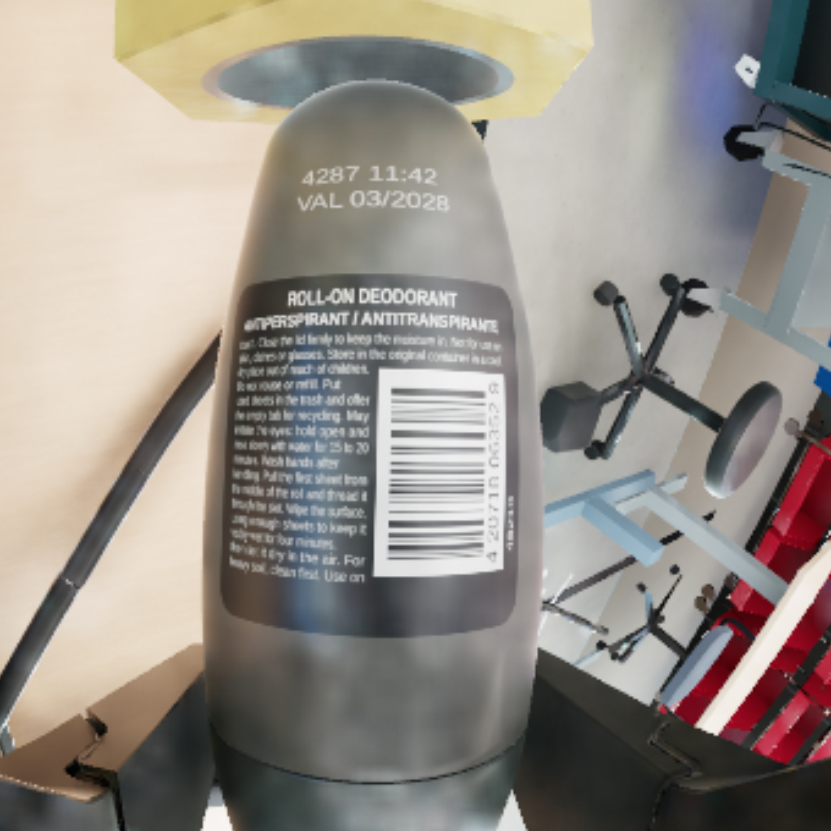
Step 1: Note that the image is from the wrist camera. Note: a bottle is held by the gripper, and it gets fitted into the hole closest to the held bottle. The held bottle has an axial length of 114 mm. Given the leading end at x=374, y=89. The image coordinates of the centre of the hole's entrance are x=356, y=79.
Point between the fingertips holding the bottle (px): x=356, y=665
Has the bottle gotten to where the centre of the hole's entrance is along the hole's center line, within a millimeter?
Yes
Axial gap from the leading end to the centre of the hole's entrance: 1 mm
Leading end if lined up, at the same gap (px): x=357, y=83
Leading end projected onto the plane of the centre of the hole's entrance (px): x=374, y=85
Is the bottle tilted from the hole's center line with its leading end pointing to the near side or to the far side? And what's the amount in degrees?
Far side, 9 degrees
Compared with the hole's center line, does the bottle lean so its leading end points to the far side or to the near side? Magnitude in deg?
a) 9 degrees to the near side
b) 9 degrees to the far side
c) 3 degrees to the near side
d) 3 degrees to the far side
b
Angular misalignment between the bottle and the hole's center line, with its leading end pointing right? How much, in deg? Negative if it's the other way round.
0
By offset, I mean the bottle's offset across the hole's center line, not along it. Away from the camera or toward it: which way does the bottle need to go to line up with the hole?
toward
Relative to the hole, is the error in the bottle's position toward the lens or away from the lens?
Away from the lens
